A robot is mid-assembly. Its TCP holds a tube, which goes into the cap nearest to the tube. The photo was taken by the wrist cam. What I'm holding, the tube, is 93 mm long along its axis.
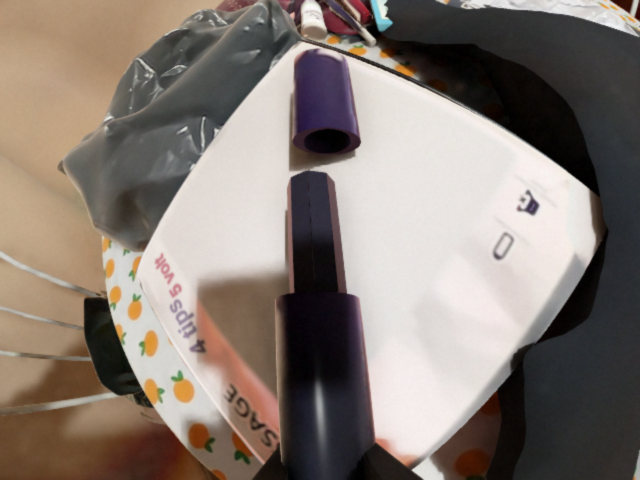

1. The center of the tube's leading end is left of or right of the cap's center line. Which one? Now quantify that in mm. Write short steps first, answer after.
Leading end at (310, 184), cap at (327, 141)
Gap along the axis ≈ 14.2 mm
Pushed straight in, it lands at (309, 143)
Its miss has a component of 18.1 px left
Scale that way ≈ 3.27 px/mm
Offset = 18.1 / 3.27 = 5.5 mm
So: 5.5 mm left
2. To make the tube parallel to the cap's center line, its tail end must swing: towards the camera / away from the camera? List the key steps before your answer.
If it were straight, the tube would be seen about 66° from end-on
It's seen about 54° from end-on
Its tail end leans 66 - 54 = 12° towards the camera, so its leading end points away from the camera
So: away
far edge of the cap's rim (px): (327, 153)
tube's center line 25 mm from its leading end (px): (316, 266)
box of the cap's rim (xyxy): [303, 128, 350, 153]
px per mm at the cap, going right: 3.3
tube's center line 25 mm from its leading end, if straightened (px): (314, 271)
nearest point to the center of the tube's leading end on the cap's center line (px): (329, 183)
